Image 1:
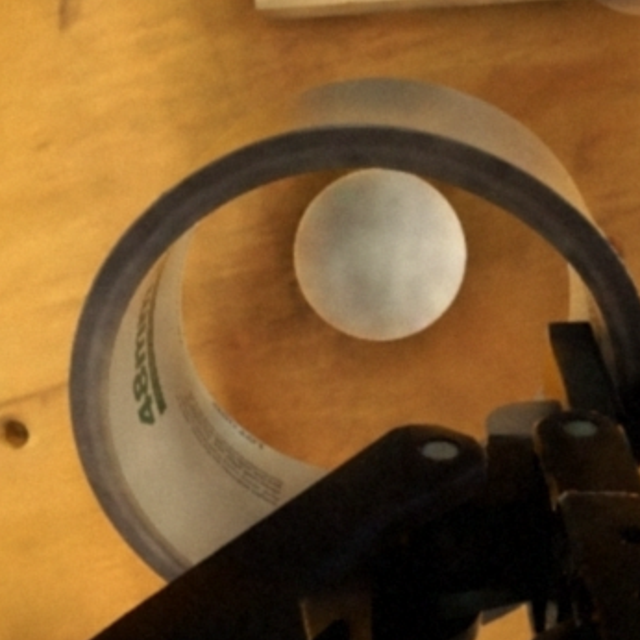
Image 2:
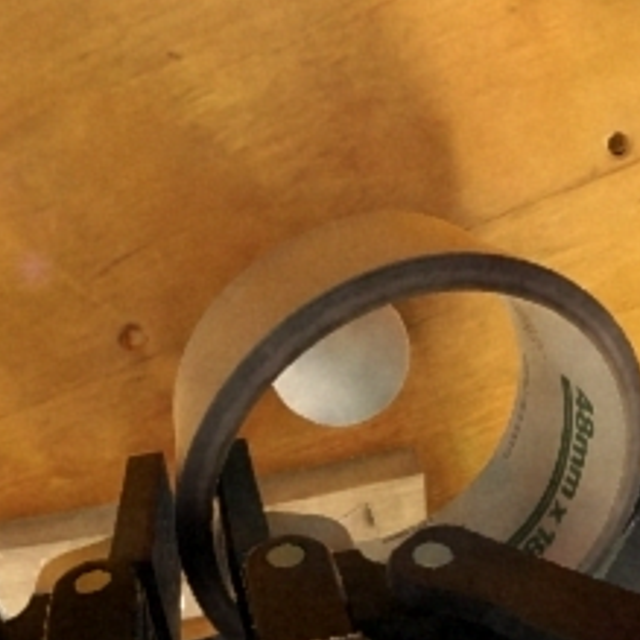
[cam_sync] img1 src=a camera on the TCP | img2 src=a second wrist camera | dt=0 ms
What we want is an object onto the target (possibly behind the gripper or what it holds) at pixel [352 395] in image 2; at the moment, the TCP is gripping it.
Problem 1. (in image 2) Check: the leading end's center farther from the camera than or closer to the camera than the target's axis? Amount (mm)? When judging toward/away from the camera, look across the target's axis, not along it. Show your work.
Leading end at (371, 404), target at (352, 395)
Gap along the axis ≈ 13.9 mm
Pushed straight on, it lands at (358, 371)
Its miss has a component of 20.5 px closer to the camera
Scale that way ≈ 3.11 px/mm
Offset = 20.5 / 3.11 = 6.6 mm
=> closer, 6.6 mm

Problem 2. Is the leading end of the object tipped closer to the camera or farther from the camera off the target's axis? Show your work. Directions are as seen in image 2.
If it were straight, the object would be seen about 40° from end-on
It's seen about 28° from end-on
Its rear end leans 40 - 28 = 12° closer to the camera, so its leading end points farther from the camera
=> farther

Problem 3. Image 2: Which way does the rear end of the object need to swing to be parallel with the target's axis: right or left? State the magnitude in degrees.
left, 7°

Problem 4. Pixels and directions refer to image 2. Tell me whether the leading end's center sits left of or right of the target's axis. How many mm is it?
right, 3.6 mm
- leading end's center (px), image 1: (372, 301)
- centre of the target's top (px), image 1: (381, 260)
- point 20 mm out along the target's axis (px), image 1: (382, 268)
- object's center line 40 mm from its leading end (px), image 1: (358, 386)
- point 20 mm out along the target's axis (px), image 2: (368, 446)
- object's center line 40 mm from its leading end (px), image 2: (427, 487)
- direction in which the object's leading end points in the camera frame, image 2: [-0.14, -0.29, 0.95]
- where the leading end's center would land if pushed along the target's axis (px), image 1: (372, 294)
